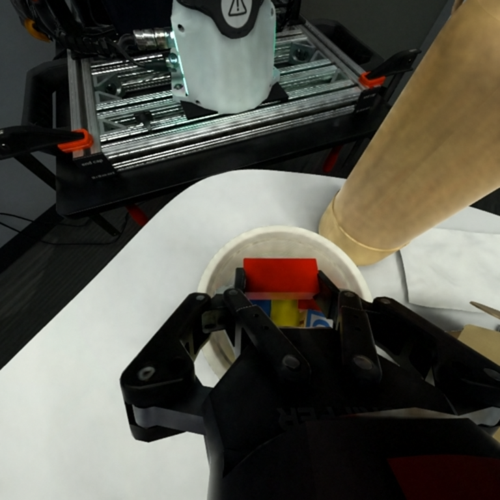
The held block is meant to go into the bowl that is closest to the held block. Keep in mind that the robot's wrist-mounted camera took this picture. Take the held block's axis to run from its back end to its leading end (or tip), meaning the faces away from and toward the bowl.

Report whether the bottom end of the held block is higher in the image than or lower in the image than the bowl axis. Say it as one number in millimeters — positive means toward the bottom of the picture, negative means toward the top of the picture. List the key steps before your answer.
Leading end at [276, 284], bowl at [285, 302]
Gap along the axis ≈ 1.0 mm
Pushed straight in, it lands at [276, 284]
Its miss has a component of 17.5 px toward the top of the picture
Scale that way ≈ 1.14 px/mm
Offset = 17.5 / 1.14 = 15.4 mm
Answer: -15.4

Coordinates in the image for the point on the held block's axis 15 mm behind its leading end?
[279, 278]

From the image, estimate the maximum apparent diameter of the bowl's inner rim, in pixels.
172

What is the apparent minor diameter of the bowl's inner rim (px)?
157

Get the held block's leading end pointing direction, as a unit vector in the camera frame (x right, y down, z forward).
[-0.04, 0.44, 0.90]

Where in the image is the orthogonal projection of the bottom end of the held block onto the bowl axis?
[285, 301]
